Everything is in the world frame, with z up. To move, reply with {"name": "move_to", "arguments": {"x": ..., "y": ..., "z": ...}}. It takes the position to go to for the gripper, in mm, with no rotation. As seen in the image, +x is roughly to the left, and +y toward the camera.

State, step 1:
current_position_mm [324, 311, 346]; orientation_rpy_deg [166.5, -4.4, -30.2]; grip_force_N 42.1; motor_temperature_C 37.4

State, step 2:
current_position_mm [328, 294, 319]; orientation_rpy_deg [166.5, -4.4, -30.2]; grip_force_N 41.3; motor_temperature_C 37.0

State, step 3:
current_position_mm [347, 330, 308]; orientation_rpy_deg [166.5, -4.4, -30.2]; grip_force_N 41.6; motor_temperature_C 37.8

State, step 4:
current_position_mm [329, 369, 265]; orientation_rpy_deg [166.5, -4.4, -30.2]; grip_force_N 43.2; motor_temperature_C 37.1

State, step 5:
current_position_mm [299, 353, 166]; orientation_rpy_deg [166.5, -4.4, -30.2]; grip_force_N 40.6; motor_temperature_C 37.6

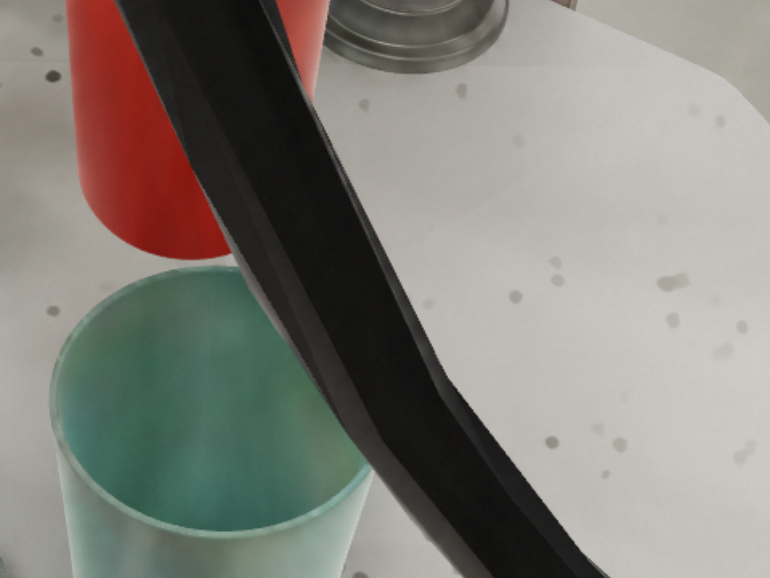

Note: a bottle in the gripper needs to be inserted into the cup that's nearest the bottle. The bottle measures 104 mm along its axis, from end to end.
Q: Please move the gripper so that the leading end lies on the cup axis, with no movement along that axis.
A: {"name": "move_to", "arguments": {"x": 290, "y": 376, "z": 166}}
